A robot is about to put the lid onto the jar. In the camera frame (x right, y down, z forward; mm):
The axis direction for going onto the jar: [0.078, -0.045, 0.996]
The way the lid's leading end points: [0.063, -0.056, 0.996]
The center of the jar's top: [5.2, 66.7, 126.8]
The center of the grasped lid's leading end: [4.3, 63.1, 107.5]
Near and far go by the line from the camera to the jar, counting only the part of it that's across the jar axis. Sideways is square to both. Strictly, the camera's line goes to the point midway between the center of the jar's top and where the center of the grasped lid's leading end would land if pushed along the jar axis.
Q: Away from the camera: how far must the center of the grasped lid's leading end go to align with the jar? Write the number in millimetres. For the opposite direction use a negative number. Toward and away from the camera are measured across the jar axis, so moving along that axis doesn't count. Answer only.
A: +4.5
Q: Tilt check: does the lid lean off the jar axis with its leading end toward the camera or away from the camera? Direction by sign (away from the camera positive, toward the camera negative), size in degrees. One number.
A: -1
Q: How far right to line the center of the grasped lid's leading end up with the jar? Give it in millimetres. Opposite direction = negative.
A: -0.3
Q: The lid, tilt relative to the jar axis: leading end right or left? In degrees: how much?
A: Left, 1°
